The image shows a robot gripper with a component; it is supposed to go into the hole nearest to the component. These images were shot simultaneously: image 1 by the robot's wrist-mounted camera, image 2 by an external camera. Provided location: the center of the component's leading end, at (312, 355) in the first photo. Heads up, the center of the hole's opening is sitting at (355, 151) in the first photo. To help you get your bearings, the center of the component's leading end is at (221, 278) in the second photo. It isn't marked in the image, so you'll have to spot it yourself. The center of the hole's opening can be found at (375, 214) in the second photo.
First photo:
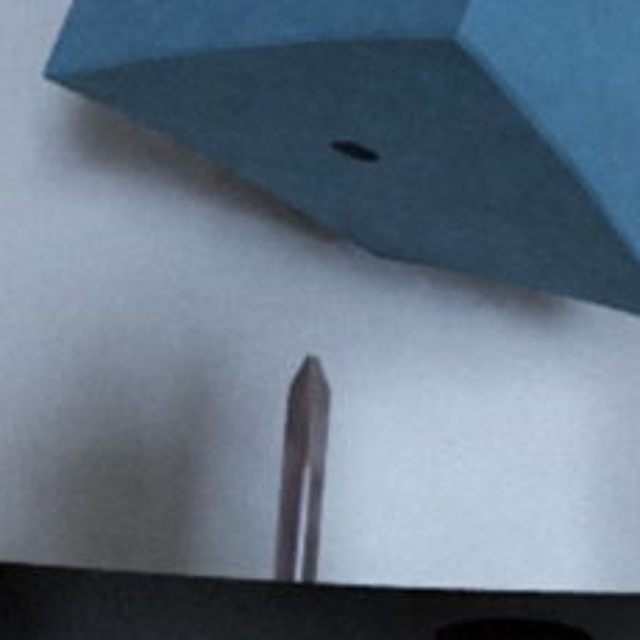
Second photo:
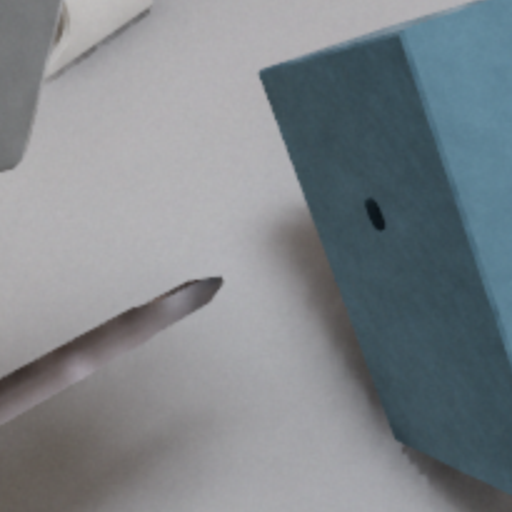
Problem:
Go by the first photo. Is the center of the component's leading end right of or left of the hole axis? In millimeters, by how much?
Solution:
right, 3 mm
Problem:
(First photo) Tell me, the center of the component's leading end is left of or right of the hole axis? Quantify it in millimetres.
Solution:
right, 3 mm
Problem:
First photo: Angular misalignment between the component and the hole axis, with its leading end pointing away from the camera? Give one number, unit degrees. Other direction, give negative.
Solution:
8
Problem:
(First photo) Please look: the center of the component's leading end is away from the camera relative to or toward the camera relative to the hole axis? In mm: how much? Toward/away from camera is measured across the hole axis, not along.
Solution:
toward, 5 mm
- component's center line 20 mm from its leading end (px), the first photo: (299, 524)
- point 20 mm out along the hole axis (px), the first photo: (302, 295)
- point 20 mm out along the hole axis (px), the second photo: (259, 264)
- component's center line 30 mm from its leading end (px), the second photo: (28, 387)
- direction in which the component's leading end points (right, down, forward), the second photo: [0.62, -0.43, 0.65]
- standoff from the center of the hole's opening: 27 mm
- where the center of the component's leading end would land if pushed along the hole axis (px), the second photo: (387, 208)
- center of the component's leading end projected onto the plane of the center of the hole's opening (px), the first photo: (386, 149)
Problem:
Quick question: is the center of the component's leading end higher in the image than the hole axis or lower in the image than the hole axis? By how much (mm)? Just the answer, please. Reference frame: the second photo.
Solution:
0 mm
